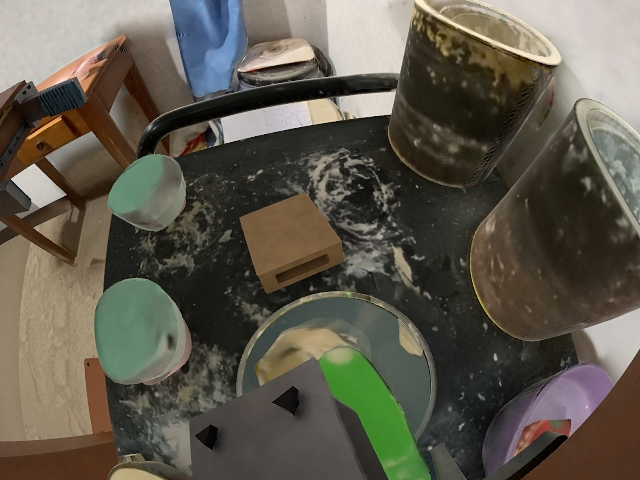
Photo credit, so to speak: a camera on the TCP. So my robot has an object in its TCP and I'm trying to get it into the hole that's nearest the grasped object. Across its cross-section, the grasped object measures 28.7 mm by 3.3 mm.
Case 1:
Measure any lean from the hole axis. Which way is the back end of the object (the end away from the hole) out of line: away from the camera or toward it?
Away from the camera
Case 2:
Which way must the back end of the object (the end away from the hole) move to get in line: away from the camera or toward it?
Toward it
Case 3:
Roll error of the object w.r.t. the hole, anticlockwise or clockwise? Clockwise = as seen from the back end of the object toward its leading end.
Clockwise
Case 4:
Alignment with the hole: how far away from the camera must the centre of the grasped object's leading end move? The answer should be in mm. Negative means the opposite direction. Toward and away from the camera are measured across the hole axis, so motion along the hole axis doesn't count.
0.0
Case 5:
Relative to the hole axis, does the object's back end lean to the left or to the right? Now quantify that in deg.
Right, 1 degree
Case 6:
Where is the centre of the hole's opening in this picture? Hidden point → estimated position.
[303, 268]
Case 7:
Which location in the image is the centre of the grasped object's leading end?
[333, 347]
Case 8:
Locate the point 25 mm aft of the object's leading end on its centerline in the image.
[358, 394]
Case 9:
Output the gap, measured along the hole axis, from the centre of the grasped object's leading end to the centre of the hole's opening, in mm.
53.6 mm
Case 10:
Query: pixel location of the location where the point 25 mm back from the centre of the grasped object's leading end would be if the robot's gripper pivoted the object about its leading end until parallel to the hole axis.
[356, 393]
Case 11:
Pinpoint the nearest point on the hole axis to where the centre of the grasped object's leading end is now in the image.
[342, 343]
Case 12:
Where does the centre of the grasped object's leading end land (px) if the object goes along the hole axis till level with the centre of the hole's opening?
[295, 272]
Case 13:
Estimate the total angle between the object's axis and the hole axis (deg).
9 degrees
